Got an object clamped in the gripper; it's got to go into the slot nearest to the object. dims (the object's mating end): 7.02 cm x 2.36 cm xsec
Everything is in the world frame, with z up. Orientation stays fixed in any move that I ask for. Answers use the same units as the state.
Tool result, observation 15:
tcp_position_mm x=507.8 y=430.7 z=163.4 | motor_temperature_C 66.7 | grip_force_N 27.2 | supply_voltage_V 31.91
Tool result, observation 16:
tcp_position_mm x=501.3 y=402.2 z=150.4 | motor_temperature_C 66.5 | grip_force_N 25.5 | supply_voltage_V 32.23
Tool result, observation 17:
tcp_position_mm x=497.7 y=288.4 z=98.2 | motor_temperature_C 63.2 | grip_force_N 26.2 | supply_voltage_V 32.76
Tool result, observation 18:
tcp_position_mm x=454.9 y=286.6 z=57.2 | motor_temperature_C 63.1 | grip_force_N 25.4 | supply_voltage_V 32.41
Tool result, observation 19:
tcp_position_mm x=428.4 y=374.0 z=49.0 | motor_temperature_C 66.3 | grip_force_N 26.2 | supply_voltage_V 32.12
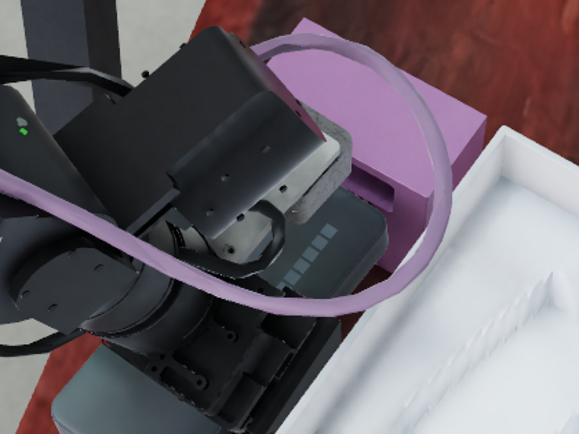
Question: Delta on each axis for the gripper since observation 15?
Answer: x=-79.4 y=-56.7 z=-114.4
